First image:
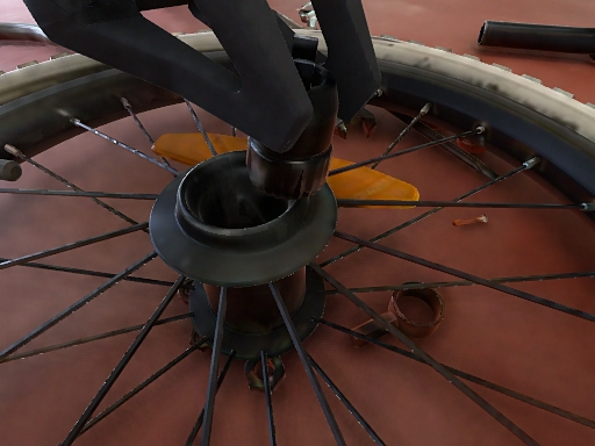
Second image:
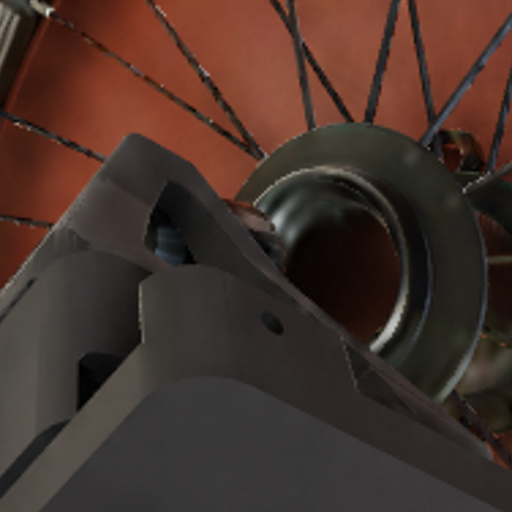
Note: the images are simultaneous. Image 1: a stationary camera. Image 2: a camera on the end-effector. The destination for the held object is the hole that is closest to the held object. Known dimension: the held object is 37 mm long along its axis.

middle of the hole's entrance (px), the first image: (241, 185)
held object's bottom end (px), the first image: (286, 176)
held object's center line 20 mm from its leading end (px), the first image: (294, 116)
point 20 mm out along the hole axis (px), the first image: (232, 127)
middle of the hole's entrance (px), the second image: (311, 270)
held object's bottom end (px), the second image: (242, 267)
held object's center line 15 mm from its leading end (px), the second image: (186, 256)
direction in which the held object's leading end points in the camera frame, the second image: [0.73, 0.27, 0.63]
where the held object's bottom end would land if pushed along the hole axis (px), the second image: (251, 268)
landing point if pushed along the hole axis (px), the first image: (286, 183)

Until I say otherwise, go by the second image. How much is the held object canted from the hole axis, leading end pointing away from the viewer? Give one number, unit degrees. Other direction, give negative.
-7

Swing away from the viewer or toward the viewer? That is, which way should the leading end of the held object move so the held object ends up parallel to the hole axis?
away

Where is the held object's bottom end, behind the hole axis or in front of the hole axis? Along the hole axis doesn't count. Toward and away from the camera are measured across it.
behind

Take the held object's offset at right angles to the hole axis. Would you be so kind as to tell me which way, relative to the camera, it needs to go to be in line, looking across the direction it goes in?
Toward the camera

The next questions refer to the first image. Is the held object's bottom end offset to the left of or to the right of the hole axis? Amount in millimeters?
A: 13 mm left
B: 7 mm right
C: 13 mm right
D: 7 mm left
C

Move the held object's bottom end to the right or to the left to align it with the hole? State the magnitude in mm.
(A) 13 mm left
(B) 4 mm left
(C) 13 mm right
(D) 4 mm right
A
